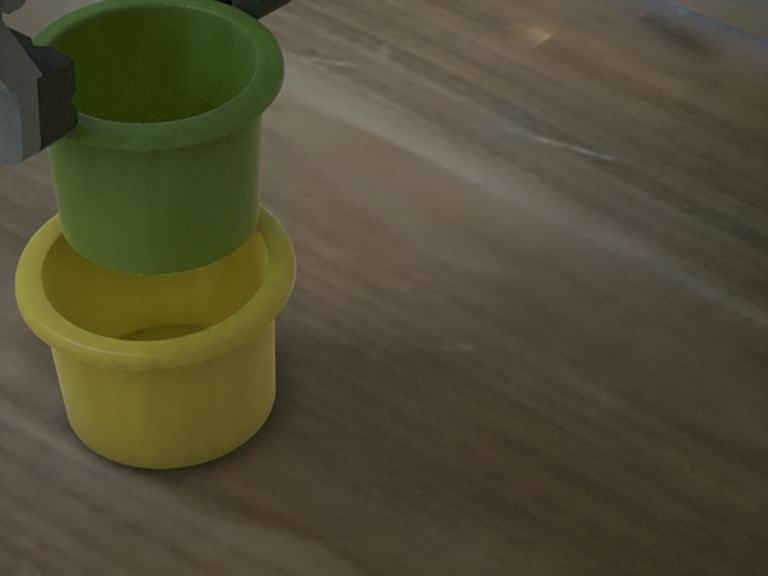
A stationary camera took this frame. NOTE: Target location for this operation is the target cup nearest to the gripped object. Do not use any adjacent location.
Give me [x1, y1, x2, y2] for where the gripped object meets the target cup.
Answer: [0, 10, 400, 410]
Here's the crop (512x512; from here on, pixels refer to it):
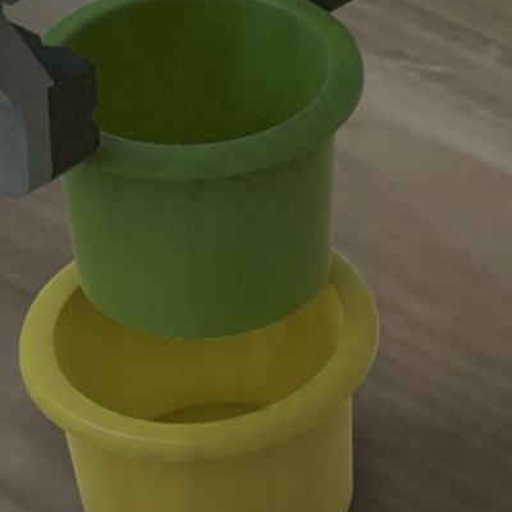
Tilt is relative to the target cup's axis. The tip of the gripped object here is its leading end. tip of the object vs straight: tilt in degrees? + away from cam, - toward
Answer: -2.6°
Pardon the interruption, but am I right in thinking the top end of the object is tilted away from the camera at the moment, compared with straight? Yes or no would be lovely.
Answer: Yes
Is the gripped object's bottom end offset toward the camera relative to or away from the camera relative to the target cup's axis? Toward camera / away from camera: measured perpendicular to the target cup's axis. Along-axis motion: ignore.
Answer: Away
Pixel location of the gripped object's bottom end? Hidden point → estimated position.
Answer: (204, 264)
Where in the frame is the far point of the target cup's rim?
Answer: (187, 235)
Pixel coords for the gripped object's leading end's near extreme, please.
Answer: (214, 340)
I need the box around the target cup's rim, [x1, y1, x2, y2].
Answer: [53, 235, 342, 421]
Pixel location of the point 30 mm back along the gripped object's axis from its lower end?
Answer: (193, 101)
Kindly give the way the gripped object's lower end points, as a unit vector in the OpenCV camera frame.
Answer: [0.01, 0.79, 0.61]
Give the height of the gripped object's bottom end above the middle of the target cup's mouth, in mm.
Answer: 4 mm
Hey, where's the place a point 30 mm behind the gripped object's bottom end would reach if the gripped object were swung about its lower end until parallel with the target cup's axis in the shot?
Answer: (185, 107)
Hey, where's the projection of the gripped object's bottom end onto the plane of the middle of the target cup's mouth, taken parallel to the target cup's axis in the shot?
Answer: (207, 284)
